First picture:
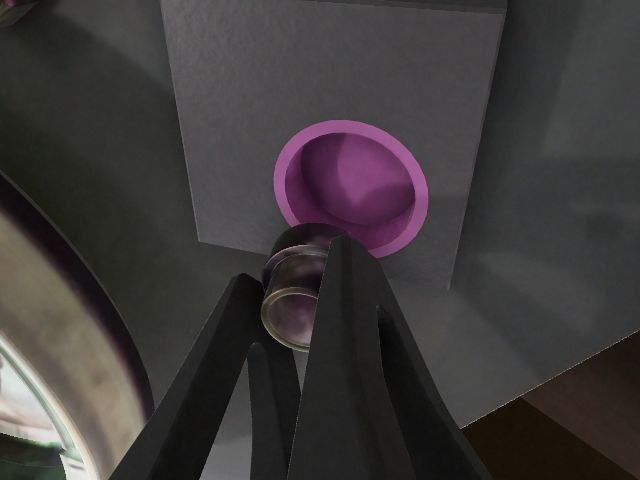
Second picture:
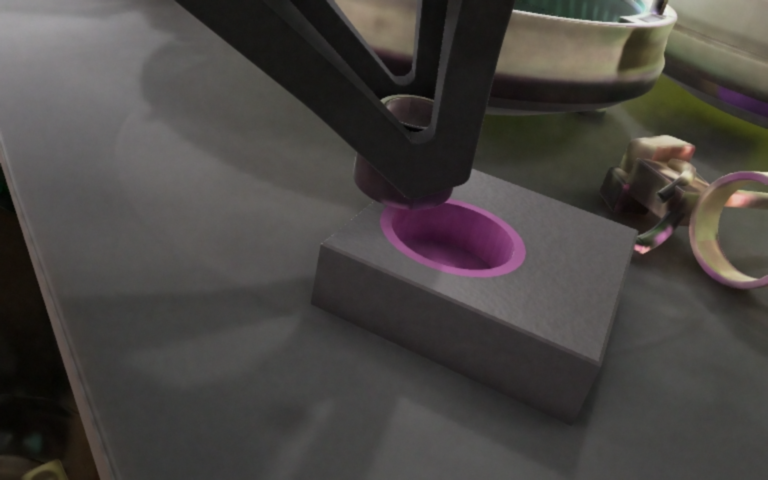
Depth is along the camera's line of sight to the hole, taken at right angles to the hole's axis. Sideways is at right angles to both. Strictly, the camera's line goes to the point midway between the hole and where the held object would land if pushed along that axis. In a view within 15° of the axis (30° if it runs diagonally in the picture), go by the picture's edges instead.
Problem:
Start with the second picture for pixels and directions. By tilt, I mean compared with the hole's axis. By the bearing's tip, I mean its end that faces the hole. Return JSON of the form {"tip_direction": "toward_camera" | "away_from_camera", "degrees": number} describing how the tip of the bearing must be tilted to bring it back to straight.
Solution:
{"tip_direction": "toward_camera", "degrees": 5}
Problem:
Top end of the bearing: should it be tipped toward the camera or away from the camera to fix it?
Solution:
away
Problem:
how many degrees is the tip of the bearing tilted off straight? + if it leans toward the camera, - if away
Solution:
-5°
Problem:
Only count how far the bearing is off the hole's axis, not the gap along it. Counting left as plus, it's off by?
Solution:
14.8 mm
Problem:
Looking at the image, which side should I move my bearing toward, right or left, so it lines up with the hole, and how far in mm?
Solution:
Right, 14.8 mm
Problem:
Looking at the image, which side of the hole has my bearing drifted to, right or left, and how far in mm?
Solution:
Left, 14.8 mm
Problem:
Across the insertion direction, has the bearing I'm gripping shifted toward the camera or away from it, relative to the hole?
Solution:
It has shifted away from the camera.
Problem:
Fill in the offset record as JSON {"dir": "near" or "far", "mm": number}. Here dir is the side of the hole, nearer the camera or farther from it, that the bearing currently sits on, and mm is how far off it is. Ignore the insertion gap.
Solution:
{"dir": "far", "mm": 8.4}
